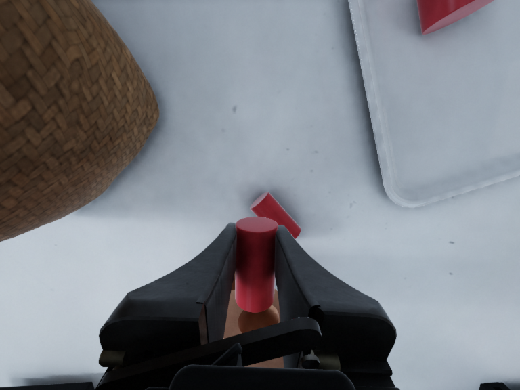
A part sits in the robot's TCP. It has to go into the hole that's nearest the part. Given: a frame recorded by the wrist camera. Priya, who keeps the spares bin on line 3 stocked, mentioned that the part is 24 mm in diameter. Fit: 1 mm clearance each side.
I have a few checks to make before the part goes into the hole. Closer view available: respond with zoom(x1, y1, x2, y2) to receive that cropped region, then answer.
zoom(160, 210, 320, 370)
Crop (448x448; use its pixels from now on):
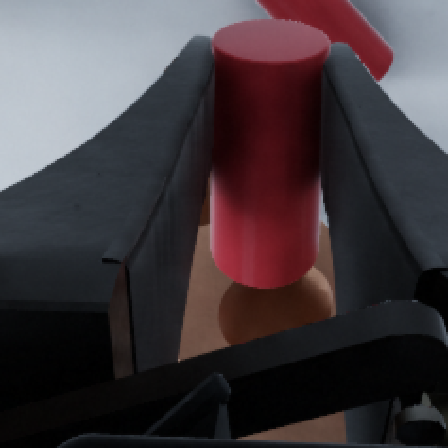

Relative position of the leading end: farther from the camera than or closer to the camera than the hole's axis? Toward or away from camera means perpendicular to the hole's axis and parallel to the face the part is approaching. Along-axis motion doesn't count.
farther

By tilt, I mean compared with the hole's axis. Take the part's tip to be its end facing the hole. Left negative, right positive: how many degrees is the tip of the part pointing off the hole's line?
-11°

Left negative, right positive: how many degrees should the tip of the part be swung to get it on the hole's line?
11°
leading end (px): (264, 245)
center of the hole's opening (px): (275, 303)
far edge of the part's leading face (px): (258, 209)
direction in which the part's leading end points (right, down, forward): [-0.03, 0.97, 0.23]

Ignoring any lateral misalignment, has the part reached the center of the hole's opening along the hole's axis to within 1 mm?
no
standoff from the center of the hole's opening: 14 mm
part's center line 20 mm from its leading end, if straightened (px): (249, 166)
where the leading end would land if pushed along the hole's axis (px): (274, 297)
